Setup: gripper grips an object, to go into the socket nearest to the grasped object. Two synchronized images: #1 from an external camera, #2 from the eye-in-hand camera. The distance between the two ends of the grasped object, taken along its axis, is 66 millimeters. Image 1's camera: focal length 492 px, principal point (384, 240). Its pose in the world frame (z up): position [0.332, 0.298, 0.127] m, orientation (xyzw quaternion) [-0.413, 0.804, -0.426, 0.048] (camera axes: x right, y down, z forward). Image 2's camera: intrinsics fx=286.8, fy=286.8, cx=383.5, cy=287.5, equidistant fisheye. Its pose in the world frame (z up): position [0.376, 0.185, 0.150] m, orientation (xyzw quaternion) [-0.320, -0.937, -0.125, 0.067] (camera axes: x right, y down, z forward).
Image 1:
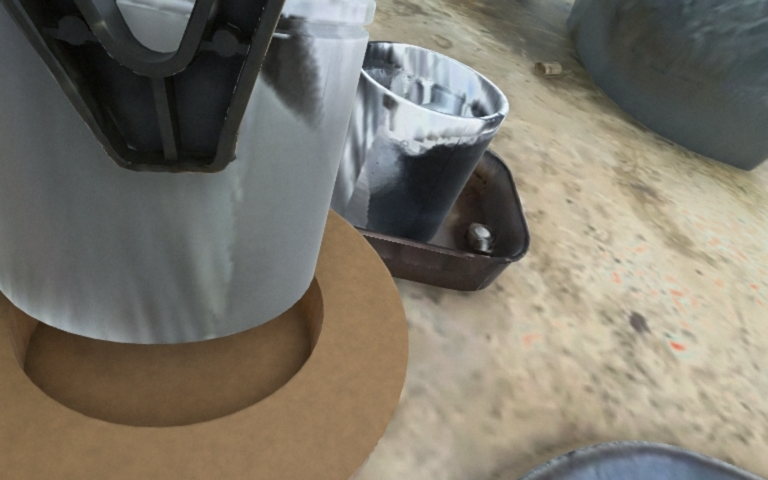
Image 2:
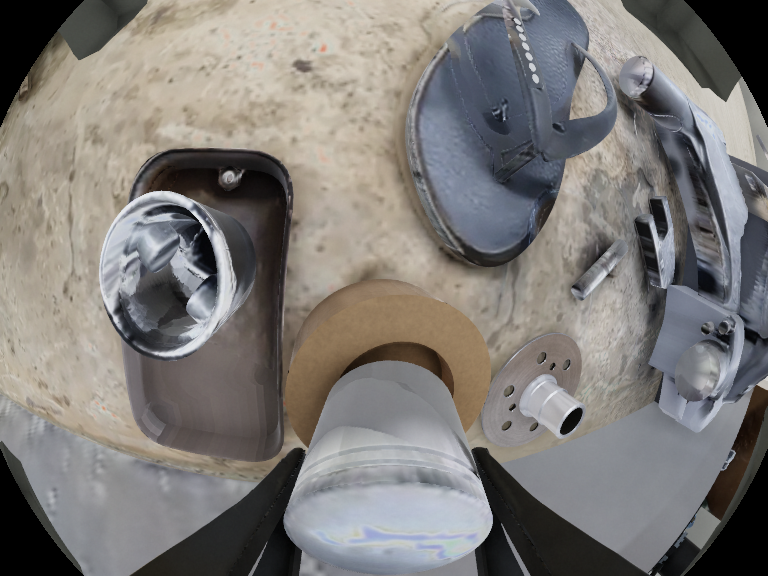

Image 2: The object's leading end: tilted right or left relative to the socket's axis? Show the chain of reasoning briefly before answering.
Leading end at (389, 418)
50 mm back along its center line: (391, 512)
If it were straight, that would be at (425, 507)
The difference has a component of 33.8 px left
At about 3.25 px/mm, that's 33.8 / 3.25 = 10.4 mm
Its back end leans asin(10.4 / 50) = 12° that way, so its leading end points right
Final answer: right
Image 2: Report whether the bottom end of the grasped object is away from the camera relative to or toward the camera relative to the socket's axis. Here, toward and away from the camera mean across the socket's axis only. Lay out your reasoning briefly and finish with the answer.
Image 2: leading end at (389, 418), socket at (396, 401)
Image 1: leading end at (172, 250), socket at (183, 296)
Let g be the gap along the axis, d the offset away from image 2's camera, and s the offset to the right in image 2
s ≈ -5.8 mm
In image 2 it looks 6.0 mm out along the axis: 0.6 g + 0.8 d + 0.03 s = 6.0
In image 1 it looks 9.7 mm out along the axis: 0.65 g - 0.13 d - 0.75 s = 9.7
Solving: g = 8.5 mm, d = 1.3 mm
Final answer: away
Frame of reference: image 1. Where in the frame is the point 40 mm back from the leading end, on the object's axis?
(178, 51)
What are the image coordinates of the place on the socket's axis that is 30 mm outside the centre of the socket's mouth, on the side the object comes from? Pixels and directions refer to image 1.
(186, 184)
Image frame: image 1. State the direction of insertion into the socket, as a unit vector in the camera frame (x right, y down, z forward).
[-0.27, 0.72, 0.63]
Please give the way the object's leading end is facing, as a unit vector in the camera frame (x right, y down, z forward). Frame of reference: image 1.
[-0.23, 0.85, 0.47]
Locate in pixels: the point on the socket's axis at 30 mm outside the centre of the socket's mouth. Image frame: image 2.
(415, 442)
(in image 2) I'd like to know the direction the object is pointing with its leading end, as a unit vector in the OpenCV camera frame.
[0.01, -0.21, 0.98]
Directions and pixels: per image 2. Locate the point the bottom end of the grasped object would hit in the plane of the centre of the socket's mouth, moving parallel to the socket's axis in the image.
(385, 408)
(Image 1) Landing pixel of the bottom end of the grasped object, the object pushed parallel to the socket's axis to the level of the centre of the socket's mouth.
(172, 277)
